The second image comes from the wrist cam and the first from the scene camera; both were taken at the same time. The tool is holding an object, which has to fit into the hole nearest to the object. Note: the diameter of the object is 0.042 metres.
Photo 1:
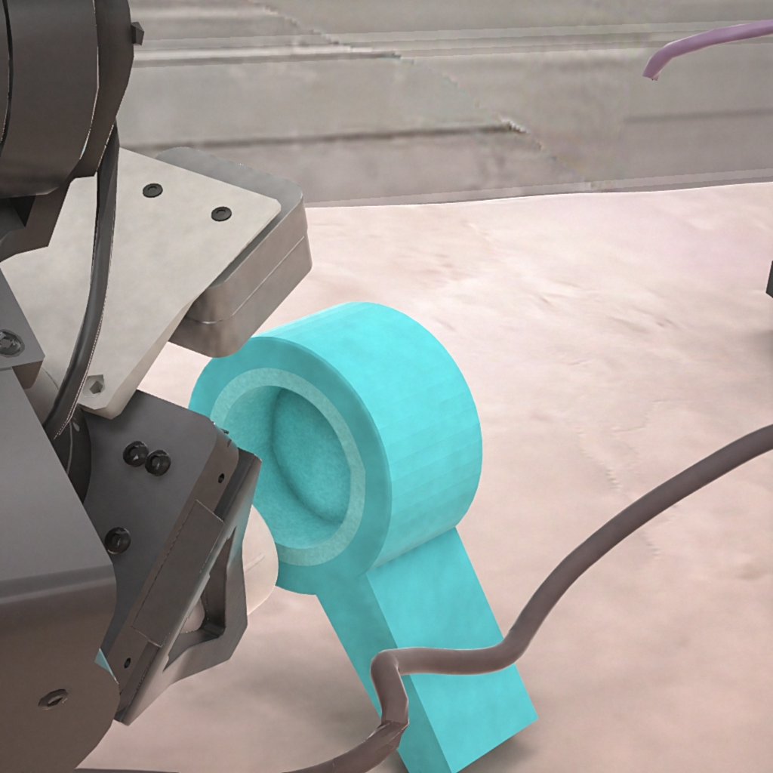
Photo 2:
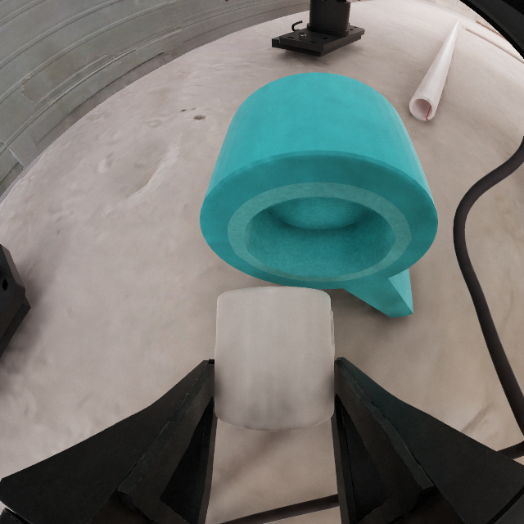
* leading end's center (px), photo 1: x=217, y=541
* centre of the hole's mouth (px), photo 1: x=283, y=467
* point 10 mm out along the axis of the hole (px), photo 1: x=259, y=478
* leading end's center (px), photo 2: x=273, y=298
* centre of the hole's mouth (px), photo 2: x=318, y=246
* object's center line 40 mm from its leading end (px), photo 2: x=274, y=406
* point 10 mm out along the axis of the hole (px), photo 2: x=317, y=277
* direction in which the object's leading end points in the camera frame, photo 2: [0.00, -0.95, 0.32]
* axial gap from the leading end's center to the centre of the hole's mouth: 9.4 mm
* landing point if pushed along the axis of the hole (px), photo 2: x=276, y=275
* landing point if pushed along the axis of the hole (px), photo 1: x=240, y=530

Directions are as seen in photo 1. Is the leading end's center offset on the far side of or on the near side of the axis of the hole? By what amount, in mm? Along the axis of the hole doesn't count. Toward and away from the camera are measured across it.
far side, 25.3 mm

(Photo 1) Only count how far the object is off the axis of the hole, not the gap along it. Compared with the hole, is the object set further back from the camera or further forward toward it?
Further back

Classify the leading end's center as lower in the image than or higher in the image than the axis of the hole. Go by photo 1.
lower

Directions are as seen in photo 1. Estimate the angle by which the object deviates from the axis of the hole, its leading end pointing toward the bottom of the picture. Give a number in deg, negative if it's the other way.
-10

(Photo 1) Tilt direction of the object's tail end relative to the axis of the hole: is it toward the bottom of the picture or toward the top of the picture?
down

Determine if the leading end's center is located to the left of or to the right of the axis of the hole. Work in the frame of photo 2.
left

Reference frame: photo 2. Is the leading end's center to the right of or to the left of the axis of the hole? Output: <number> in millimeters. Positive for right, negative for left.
-13.7
